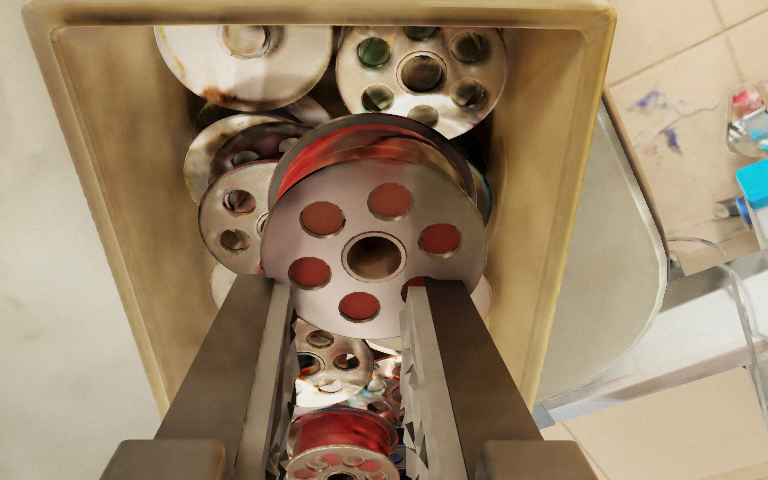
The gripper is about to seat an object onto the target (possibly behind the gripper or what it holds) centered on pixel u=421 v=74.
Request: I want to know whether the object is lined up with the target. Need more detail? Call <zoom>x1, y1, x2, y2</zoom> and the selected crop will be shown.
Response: <zoom>150, 0, 560, 410</zoom>
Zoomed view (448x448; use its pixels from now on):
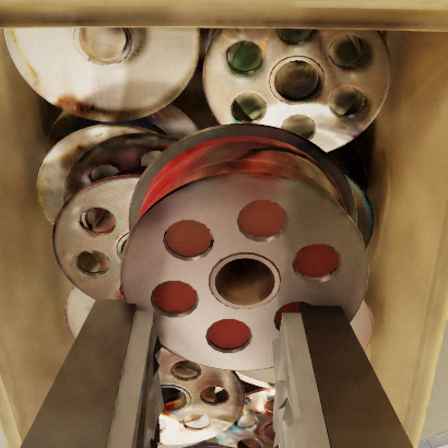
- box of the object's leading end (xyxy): [128, 121, 356, 310]
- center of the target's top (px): x=296, y=81
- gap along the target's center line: 27 mm
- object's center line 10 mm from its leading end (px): x=244, y=275
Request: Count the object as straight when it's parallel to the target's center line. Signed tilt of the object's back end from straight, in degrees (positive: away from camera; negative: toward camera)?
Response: -5°
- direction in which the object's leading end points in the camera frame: [-0.03, -0.60, 0.80]
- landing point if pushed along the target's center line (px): x=244, y=101
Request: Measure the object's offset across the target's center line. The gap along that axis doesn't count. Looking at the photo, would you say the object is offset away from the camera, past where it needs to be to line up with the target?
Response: Yes
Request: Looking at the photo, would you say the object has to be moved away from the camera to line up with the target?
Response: No
